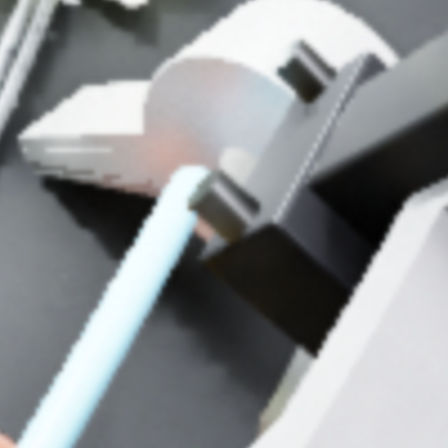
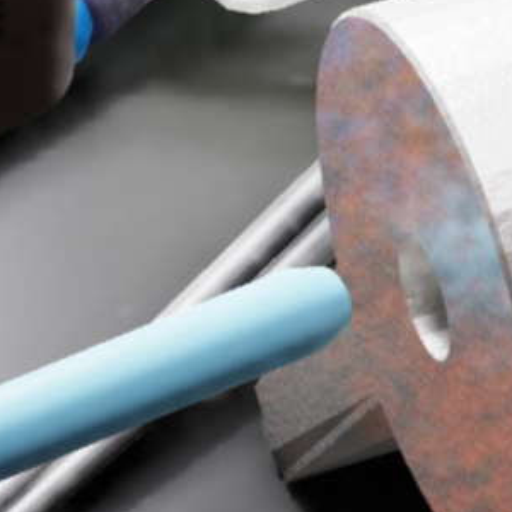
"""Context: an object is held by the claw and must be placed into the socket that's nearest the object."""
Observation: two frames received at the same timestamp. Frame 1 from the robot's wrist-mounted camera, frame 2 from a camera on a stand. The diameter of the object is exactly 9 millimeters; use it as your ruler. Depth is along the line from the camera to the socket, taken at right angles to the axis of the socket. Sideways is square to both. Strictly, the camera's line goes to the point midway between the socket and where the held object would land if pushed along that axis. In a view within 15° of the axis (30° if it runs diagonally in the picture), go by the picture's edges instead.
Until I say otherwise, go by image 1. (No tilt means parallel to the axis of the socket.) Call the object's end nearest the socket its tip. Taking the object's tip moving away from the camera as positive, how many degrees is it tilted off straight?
9°
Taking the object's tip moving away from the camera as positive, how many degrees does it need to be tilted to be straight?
-9°
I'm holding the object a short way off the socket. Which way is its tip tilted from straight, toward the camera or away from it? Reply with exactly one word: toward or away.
away
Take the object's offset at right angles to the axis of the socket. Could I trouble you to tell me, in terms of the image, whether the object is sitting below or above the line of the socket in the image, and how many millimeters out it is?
Above, 7 mm
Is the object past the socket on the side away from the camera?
Yes
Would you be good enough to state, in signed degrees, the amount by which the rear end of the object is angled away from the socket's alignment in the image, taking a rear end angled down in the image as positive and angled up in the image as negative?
+15°
